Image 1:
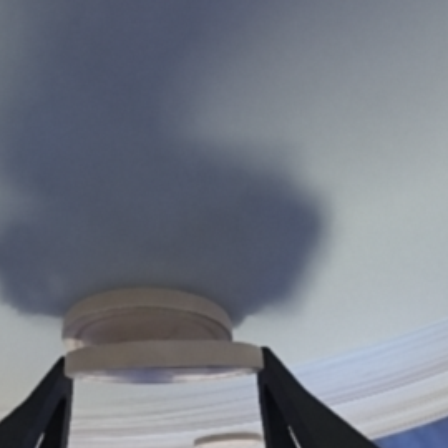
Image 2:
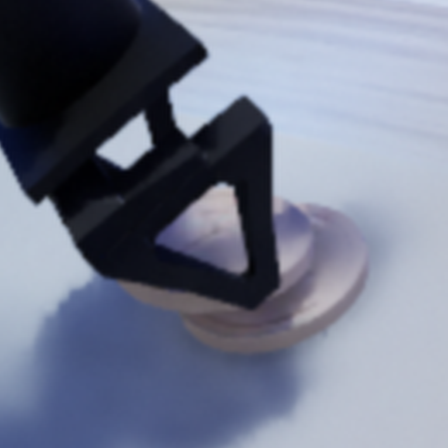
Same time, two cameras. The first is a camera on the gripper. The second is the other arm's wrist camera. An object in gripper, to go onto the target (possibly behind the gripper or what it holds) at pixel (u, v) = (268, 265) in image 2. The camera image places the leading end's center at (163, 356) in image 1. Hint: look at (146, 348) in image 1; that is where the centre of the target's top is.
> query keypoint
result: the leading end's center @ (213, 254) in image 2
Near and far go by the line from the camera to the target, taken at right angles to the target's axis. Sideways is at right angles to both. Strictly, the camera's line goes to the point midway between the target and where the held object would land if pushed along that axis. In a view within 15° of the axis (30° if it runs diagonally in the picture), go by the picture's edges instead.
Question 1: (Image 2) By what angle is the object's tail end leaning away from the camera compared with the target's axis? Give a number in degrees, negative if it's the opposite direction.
4.9
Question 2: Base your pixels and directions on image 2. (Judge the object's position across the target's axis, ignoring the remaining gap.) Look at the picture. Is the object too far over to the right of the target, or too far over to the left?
left
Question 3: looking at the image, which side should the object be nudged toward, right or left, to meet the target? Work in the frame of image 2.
right
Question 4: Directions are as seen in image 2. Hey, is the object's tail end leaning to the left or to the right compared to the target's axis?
Right
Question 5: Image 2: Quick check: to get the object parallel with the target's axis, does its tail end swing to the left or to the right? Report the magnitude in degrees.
Left, 14.1°
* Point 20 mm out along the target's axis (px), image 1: (145, 389)
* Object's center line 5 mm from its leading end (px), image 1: (163, 368)
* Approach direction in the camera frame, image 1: [0.04, -0.76, 0.65]
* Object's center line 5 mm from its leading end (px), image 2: (212, 243)
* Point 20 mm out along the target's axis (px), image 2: (256, 225)
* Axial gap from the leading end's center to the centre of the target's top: 12 mm
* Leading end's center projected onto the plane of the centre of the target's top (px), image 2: (221, 277)
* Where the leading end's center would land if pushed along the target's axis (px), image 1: (163, 331)
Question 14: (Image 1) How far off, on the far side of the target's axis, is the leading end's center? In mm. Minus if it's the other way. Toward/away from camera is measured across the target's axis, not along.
-18
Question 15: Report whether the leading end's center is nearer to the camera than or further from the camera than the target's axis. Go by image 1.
Nearer
